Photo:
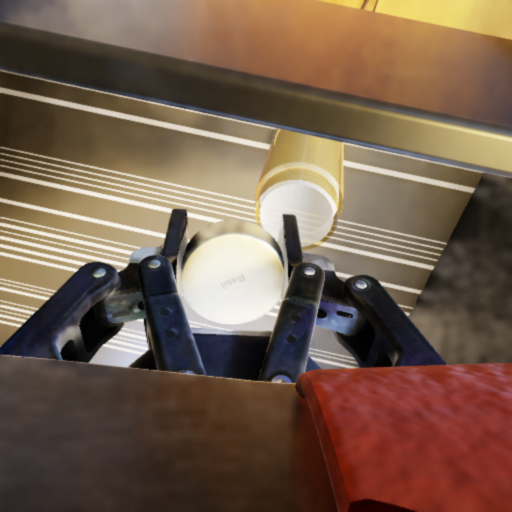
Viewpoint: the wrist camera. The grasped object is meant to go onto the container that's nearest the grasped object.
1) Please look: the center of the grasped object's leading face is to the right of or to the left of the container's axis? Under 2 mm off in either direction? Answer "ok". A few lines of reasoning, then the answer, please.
Leading end at (232, 266), container at (297, 204)
Gap along the axis ≈ 41.9 mm
Pushed straight on, it lands at (248, 215)
Its miss has a component of 45.2 px to the left
Scale that way ≈ 2.0 px/mm
Offset = 45.2 / 2.0 = 22.6 mm
=> left
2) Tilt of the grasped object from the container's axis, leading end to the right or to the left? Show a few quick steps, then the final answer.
Leading end at (232, 266)
10 mm back along its center line: (233, 277)
If it were straight, that would be at (228, 280)
The difference has a component of 4.1 px to the right
At about 2.39 px/mm, that's 4.1 / 2.39 = 1.7 mm
Its rear end leans asin(1.7 / 10) = 10° that way, so its leading end points to the left
=> left
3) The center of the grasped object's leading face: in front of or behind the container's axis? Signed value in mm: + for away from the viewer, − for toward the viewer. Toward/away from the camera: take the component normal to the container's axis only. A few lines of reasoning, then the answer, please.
Leading end at (232, 266), container at (297, 204)
Gap along the axis ≈ 41.9 mm
Pushed straight on, it lands at (248, 215)
Its miss has a component of 21.6 px away from the viewer
Scale that way ≈ 1.7 px/mm
Offset = 21.6 / 1.7 = 12.7 mm
=> 12.7
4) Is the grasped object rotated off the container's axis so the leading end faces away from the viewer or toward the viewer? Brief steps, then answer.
Leading end at (232, 266)
10 mm back along its center line: (233, 277)
If it were straight, that would be at (228, 280)
The difference has a component of 3.7 px toward the viewer
At about 1.79 px/mm, that's 3.7 / 1.79 = 2.1 mm
Its rear end leans asin(2.1 / 10) = 12° that way, so its leading end points away from the viewer
=> away
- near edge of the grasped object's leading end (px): (240, 219)
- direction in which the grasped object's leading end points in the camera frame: [-0.05, -0.46, 0.89]
